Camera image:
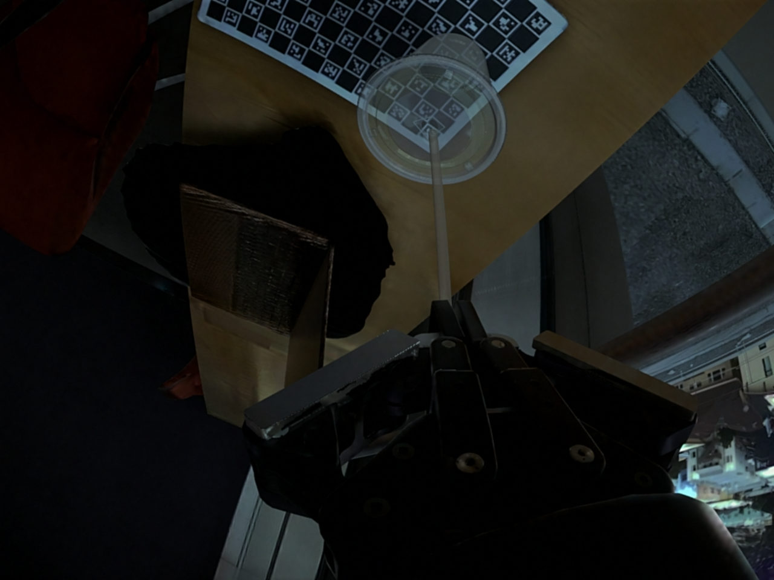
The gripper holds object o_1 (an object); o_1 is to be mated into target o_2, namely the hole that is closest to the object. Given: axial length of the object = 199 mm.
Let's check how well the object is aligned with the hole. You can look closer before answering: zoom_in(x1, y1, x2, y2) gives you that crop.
zoom_in(380, 70, 480, 170)
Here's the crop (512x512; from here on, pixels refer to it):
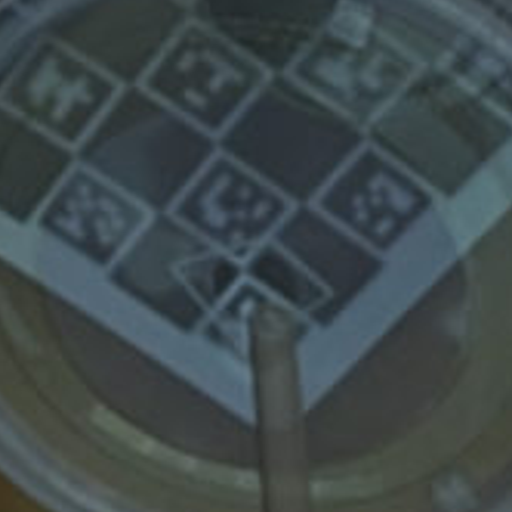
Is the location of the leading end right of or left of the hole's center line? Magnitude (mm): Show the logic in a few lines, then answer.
Leading end at (270, 319), hole at (244, 294)
Gap along the axis ≈ 2.8 mm
Pushed straight in, it lands at (273, 308)
Its miss has a component of 31.4 px right
Scale that way ≈ 7.74 px/mm
Offset = 31.4 / 7.74 = 4.1 mm
So: Right, 4.1 mm
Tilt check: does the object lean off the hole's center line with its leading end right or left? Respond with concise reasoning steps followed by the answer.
Leading end at (270, 319)
30 mm back along its center line: (284, 475)
If it were straight, that would be at (234, 447)
The difference has a component of 57.0 px right
At about 8.49 px/mm, that's 57.0 / 8.49 = 6.7 mm
Its back end leans asin(6.7 / 30) = 13° that way, so its leading end points left
So: Left
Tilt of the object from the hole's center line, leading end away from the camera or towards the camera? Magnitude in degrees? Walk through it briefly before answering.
Leading end at (270, 319)
30 mm back along its center line: (284, 475)
If it were straight, that would be at (234, 447)
The difference has a component of 16.6 px away from the camera
At about 6.78 px/mm, that's 16.6 / 6.78 = 2.4 mm
Its back end leans asin(2.4 / 30) = 5° that way, so its leading end points towards the camera
So: Towards, 5°
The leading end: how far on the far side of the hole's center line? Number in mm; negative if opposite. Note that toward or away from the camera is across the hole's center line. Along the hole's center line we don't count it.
0.8
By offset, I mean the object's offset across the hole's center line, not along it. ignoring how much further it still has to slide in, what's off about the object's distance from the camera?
it's too far
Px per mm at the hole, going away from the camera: 6.4
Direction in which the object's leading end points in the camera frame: [0.02, -0.88, 0.47]
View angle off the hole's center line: 31°
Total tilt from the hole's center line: 14°
